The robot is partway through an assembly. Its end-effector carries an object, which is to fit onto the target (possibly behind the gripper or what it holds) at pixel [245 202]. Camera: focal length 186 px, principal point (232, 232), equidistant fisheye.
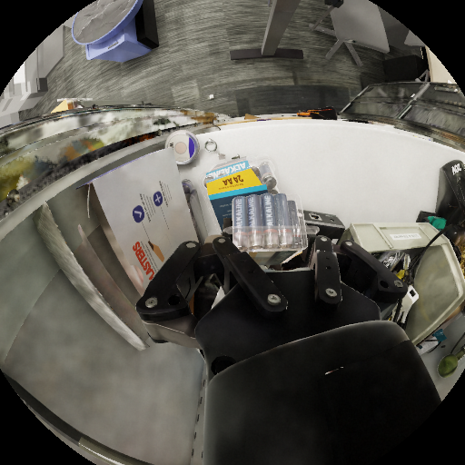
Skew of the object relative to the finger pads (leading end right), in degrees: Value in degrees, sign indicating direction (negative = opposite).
0

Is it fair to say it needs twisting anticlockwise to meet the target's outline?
Yes

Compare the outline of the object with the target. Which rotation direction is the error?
Clockwise

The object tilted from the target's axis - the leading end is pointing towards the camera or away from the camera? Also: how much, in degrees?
36° towards

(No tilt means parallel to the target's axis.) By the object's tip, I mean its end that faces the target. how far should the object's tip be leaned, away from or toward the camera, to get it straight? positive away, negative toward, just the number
+36°

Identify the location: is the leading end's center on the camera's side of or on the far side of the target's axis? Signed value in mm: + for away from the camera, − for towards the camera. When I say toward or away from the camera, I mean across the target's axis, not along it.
-1.3

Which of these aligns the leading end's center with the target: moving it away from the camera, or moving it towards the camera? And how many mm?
1.3 mm away
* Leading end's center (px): (262, 211)
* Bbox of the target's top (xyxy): [201, 161, 284, 236]
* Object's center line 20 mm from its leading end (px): (264, 231)
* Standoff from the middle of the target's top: 23.9 mm
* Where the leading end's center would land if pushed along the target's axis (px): (261, 199)
